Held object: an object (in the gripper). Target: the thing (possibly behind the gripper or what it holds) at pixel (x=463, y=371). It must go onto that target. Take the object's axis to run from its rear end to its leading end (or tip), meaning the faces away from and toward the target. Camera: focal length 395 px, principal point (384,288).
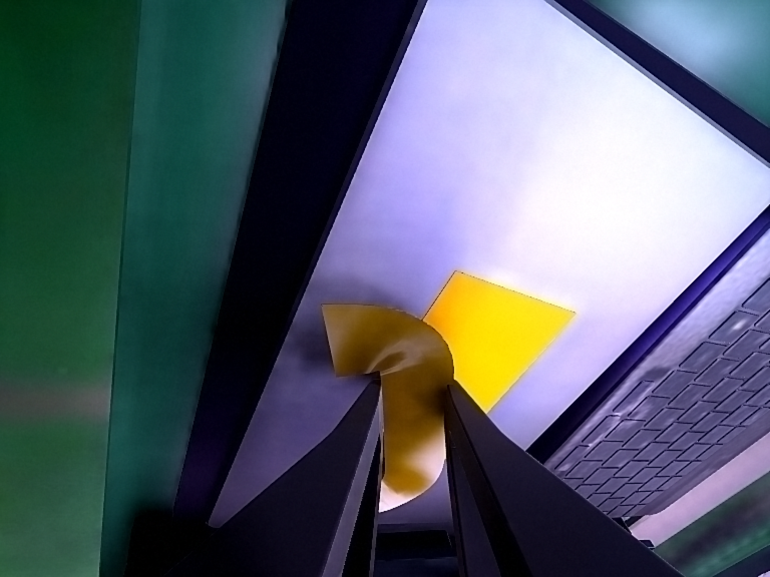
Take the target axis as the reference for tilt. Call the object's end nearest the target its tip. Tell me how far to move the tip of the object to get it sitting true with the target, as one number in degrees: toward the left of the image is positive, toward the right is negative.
6°
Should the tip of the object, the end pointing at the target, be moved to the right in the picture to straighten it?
No
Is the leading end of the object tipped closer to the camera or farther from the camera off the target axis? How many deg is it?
Closer, 1°
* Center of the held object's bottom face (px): (400,426)
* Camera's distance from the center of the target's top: 13.5 cm
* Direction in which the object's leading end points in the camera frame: [-0.12, -0.63, 0.77]
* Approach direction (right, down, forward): [-0.22, -0.58, 0.78]
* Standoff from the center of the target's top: 11.9 mm
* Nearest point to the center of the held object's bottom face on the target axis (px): (477,400)
